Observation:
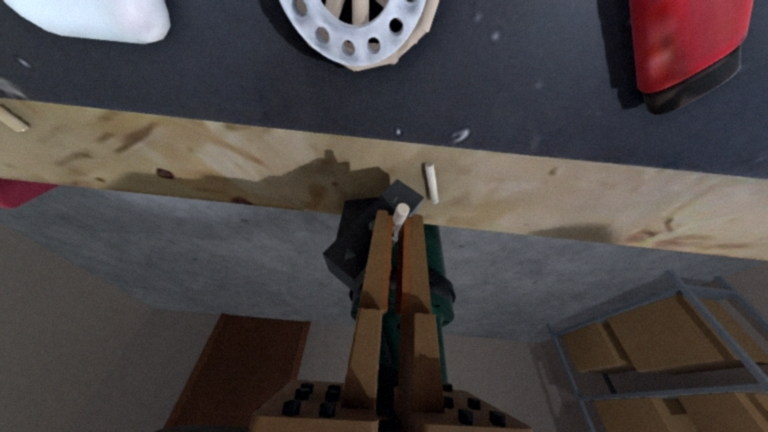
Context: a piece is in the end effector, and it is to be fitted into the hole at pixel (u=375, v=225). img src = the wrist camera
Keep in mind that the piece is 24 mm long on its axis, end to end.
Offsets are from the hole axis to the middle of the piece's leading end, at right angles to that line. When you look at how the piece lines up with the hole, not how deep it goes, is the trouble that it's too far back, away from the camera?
No

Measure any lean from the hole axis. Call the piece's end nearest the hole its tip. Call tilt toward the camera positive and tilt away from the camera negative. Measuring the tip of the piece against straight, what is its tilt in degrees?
-4.4°

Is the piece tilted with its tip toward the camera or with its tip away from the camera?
It's tilted 4.4° with its tip away from the camera.

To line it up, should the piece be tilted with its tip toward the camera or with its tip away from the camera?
Tilt it 4.4° with its tip toward the camera.

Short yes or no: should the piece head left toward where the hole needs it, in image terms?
Yes
